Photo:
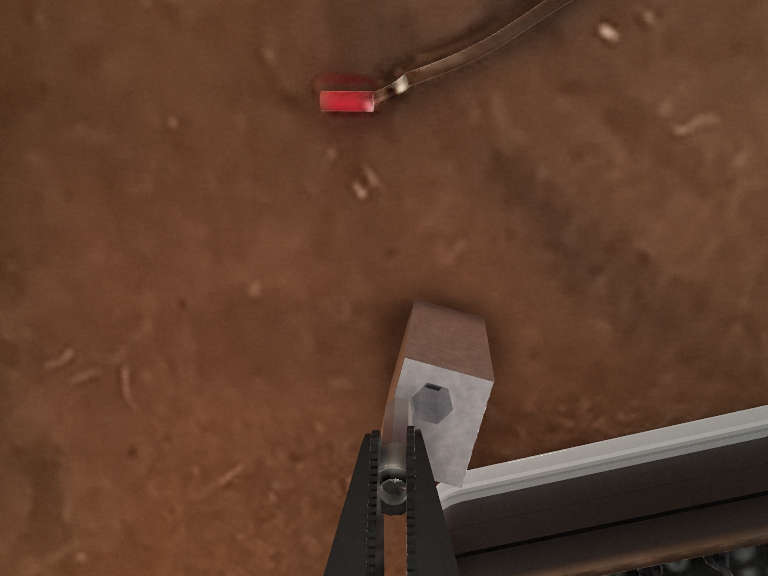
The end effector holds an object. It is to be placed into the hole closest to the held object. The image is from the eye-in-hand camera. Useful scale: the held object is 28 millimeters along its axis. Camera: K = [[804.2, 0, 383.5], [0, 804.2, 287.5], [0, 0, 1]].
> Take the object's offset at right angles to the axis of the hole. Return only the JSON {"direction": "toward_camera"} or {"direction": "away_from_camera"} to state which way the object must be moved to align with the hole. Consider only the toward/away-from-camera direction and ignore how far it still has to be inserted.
{"direction": "away_from_camera"}
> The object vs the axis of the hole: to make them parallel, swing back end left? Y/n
Yes
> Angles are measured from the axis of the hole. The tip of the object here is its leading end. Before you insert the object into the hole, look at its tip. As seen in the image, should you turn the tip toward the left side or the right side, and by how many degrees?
The right side, 2 degrees
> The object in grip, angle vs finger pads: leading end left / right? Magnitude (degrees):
Left, 1 degree
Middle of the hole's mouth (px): [432, 403]
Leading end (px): [399, 409]
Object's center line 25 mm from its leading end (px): [394, 480]
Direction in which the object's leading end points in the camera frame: [0.04, -0.24, 0.97]
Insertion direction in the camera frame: [0.08, -0.22, 0.97]
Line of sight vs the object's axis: 23 degrees
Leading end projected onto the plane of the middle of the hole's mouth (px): [401, 394]
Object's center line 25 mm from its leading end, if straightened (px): [388, 477]
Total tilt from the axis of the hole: 2 degrees
